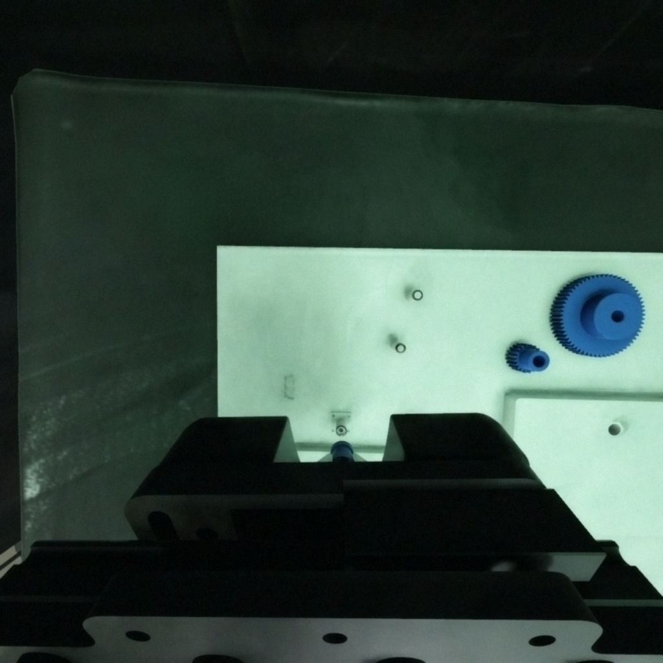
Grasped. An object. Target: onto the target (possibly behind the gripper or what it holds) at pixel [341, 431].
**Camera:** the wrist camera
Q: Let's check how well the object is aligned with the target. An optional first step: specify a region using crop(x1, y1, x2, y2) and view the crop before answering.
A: crop(300, 390, 400, 490)
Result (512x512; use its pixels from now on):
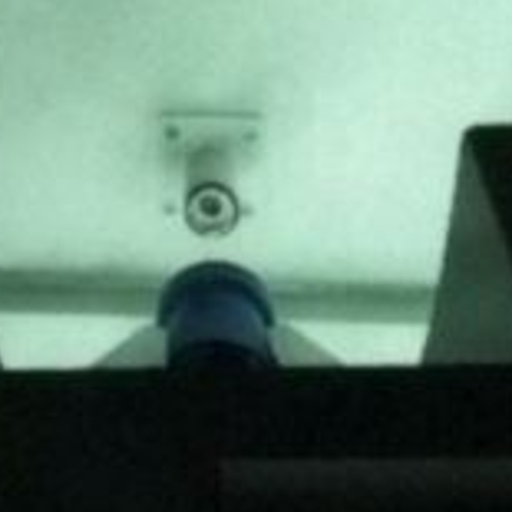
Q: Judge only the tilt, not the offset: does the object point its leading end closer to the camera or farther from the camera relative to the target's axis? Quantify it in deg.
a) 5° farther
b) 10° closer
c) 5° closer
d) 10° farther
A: c
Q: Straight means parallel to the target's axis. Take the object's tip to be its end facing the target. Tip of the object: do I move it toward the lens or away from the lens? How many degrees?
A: Away from the lens, 5°
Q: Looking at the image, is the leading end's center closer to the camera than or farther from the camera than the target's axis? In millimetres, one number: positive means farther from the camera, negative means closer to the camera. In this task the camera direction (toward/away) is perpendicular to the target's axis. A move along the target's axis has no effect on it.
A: -4.0
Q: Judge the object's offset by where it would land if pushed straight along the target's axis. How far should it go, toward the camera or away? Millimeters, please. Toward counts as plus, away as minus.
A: -4.0 mm
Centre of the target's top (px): x=211, y=212
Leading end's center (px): x=215, y=312
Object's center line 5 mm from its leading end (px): x=215, y=339
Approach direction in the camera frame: [0.02, -0.06, 1.00]
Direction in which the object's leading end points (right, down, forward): [0.03, -0.15, 0.99]
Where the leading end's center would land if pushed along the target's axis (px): x=209, y=185
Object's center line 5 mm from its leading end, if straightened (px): x=216, y=335
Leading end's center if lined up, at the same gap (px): x=218, y=345
